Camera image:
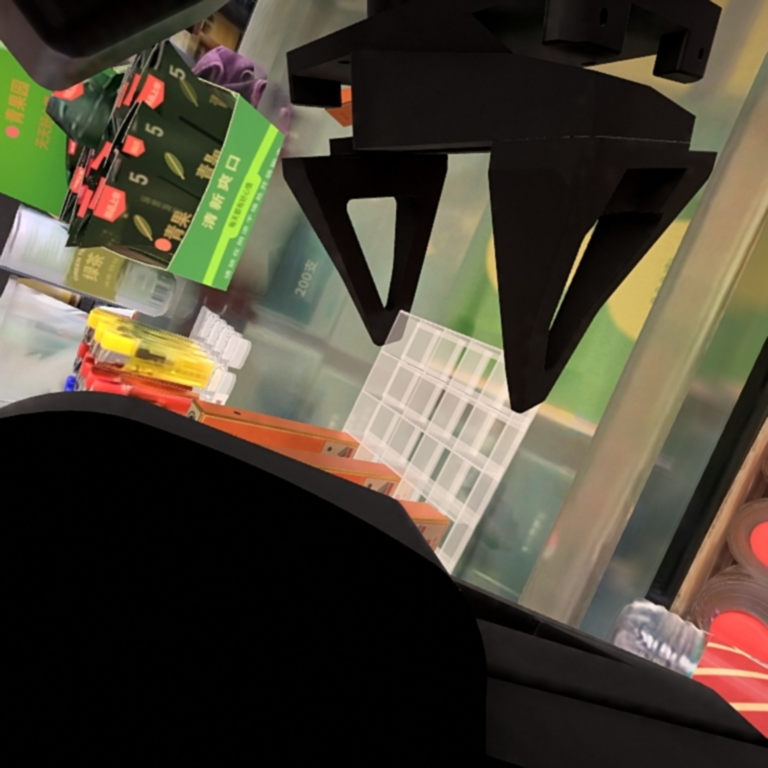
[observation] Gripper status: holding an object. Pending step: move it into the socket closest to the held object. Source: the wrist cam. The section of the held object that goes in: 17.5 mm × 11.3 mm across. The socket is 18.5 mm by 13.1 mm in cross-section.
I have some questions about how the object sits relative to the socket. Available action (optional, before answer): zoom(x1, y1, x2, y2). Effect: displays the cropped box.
zoom(380, 460, 510, 590)
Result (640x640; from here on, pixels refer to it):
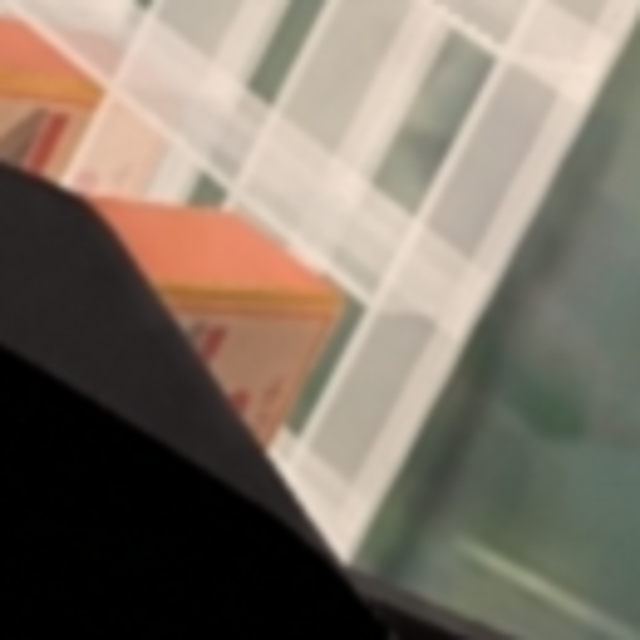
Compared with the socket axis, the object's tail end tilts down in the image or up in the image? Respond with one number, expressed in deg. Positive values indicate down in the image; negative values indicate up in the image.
-1
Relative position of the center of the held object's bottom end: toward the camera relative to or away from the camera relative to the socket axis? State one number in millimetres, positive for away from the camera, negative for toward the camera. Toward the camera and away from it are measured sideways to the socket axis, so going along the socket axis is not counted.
-0.3
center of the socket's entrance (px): (240, 364)
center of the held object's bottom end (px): (235, 361)
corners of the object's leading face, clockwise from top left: (233, 207), (353, 297), (236, 522), (123, 420)
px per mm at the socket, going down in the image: 15.1
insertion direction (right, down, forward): [0.66, 0.25, 0.71]
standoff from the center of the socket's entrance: 1.0 mm
